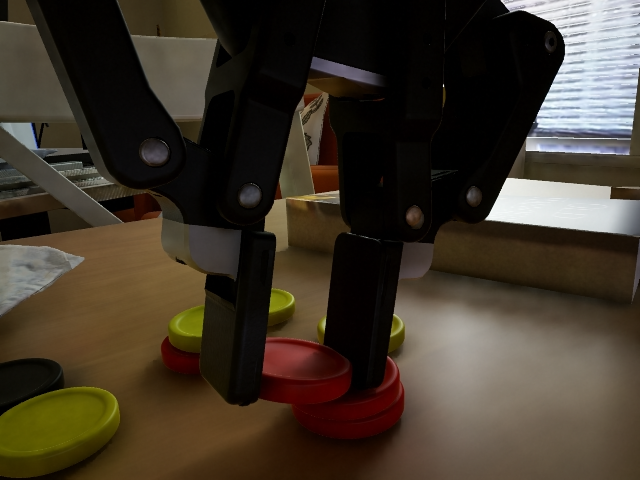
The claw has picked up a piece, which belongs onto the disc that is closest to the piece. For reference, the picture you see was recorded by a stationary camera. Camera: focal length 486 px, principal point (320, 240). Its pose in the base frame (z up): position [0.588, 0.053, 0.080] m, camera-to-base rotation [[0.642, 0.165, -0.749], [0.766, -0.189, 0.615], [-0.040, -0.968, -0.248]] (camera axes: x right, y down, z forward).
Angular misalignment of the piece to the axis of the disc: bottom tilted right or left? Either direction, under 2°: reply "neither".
left
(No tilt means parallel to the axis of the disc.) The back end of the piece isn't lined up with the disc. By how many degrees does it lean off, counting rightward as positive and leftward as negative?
+9°
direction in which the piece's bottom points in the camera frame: [-0.12, 0.99, 0.09]
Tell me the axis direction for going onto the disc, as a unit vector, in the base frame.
[0.00, 0.00, -1.00]
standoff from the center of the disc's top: 4.2 mm
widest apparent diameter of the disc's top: 116 px
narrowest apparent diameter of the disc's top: 59 px
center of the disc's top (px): (341, 369)
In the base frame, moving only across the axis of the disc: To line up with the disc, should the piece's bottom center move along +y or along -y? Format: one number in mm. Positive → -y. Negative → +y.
-17.7
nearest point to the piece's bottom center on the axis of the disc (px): (340, 355)
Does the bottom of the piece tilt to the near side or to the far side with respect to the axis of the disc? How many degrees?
near side, 9°
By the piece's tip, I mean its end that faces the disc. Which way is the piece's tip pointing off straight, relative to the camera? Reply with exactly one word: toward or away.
toward
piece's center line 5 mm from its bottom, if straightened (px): (286, 359)
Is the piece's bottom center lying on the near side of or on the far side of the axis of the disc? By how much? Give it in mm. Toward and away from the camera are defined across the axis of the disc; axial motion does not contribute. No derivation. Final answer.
near side, 10.5 mm
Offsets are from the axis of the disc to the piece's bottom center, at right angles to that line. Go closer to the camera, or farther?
Farther.
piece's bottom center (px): (287, 377)
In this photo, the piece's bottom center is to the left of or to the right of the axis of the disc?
left
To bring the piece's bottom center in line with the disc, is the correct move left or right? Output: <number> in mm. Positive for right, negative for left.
14.3
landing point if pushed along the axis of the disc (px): (288, 392)
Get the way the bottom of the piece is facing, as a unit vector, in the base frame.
[0.02, -0.22, -0.98]
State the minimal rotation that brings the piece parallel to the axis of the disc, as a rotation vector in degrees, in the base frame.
[13, 1, 0]
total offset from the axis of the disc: 17.7 mm
